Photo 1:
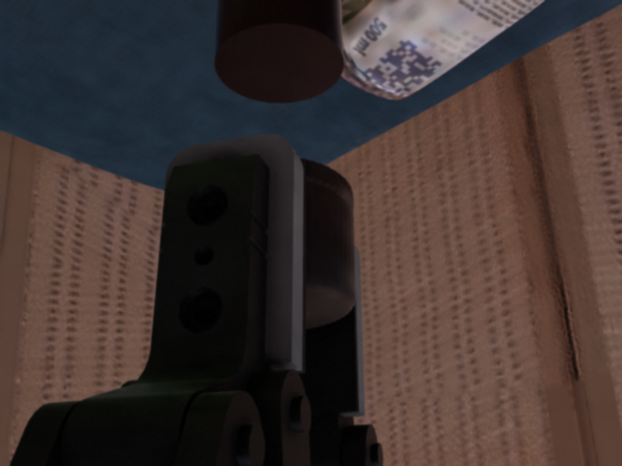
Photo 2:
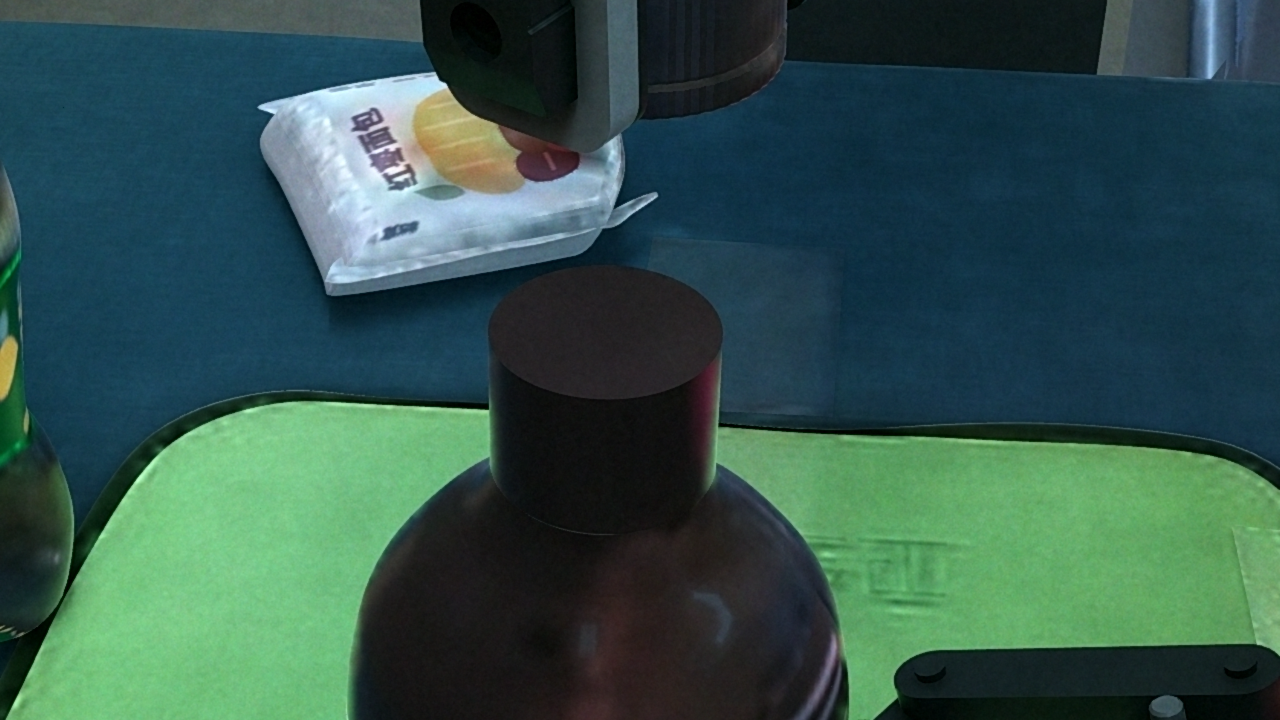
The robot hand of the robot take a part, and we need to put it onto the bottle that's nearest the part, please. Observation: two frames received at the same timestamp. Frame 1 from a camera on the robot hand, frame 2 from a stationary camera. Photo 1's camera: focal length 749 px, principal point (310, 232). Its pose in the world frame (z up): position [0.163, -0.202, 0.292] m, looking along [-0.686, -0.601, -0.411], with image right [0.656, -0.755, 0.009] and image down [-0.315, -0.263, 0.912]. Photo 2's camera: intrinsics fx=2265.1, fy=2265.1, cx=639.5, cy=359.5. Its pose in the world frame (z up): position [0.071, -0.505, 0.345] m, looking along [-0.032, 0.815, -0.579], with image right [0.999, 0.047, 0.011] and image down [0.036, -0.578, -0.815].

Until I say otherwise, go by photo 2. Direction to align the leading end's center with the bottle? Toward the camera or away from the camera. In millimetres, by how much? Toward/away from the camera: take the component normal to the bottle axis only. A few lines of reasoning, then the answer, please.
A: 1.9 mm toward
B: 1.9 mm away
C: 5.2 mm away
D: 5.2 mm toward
Photo 2: leading end at (638, 51), bottle at (605, 328)
Photo 1: leading end at (266, 195), bottle at (279, 66)
Let g be the gap along the axis, d the offset away from photo 2's camera, and s the offset to the right in photo 2
s ≈ 3.5 mm
In photo 2 it looks 31.0 mm out along the axis: 0.82 g + 0.57 d = 31.0
In photo 1 it looks 23.8 mm out along the axis: 0.8 g - 0.35 d - 0.49 s = 23.8
Solving: g = 34.2 mm, d = 5.2 mm
=> D
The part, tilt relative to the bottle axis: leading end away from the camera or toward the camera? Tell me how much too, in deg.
away, 1°
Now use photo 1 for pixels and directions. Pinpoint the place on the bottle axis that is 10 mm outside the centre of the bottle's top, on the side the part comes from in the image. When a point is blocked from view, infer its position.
(279, 105)
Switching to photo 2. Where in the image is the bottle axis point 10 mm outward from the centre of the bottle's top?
(605, 257)
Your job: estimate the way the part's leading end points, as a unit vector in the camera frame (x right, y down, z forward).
[0.00, 0.81, 0.59]
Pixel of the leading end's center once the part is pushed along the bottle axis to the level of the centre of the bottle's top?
(635, 304)
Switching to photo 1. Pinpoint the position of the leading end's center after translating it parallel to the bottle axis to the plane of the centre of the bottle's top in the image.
(269, 49)
